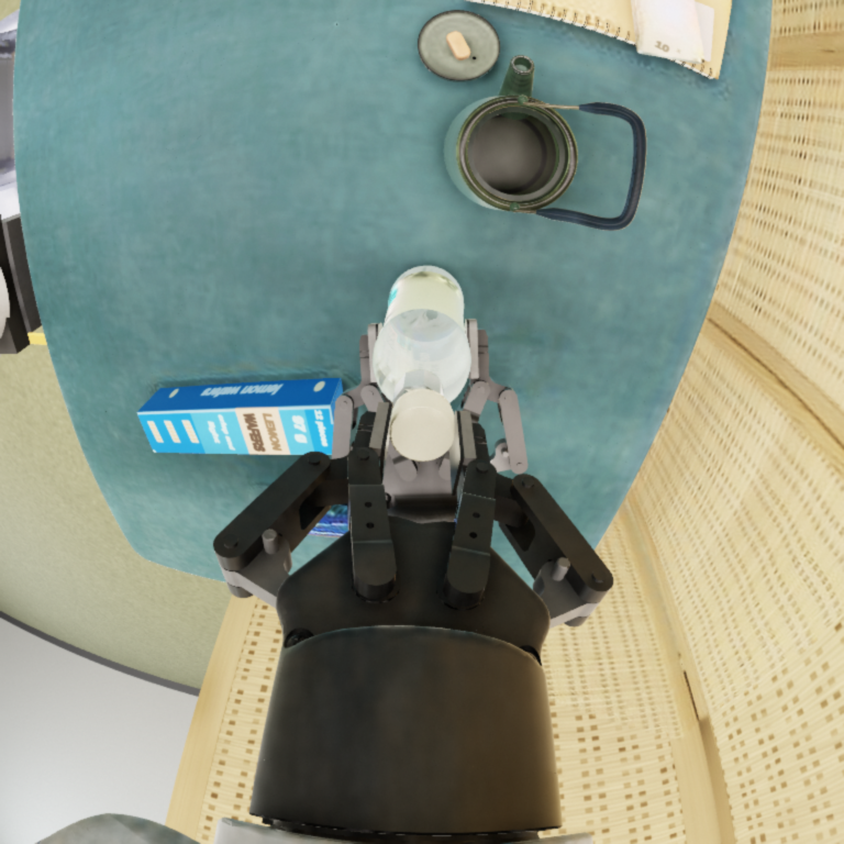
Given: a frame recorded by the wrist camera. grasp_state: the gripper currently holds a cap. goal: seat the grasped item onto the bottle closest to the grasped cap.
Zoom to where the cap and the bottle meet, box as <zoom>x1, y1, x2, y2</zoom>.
<zoom>370, 360, 480, 470</zoom>
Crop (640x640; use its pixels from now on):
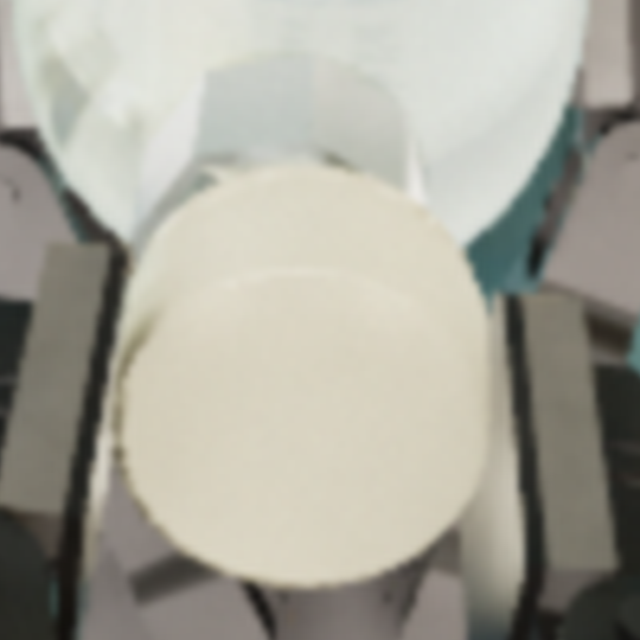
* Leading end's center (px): (304, 320)
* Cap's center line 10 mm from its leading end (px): (301, 381)
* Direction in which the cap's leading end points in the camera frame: [0.02, -0.51, 0.86]
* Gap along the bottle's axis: 2.6 mm
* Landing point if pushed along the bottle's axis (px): (305, 303)
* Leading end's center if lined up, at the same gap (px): (276, 284)

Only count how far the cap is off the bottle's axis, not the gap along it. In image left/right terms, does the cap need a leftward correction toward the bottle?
Yes

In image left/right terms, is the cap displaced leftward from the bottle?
No

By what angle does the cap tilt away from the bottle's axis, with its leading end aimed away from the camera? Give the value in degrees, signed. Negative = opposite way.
4.4

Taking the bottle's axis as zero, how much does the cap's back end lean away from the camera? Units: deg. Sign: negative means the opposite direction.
-4.4

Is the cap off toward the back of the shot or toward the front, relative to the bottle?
Toward the back

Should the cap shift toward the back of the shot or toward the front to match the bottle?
Toward the front
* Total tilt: 4.4 degrees
